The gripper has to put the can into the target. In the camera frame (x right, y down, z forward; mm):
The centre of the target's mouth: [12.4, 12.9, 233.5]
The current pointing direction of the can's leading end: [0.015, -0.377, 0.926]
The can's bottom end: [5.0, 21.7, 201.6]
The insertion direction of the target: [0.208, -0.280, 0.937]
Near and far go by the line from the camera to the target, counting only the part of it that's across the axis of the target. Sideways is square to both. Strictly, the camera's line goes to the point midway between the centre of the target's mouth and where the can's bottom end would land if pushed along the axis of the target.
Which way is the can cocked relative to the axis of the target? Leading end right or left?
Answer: left
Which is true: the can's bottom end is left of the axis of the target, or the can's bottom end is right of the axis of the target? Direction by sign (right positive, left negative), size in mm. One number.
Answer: -0.6
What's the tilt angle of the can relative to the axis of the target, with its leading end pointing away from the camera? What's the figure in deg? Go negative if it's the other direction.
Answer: -1
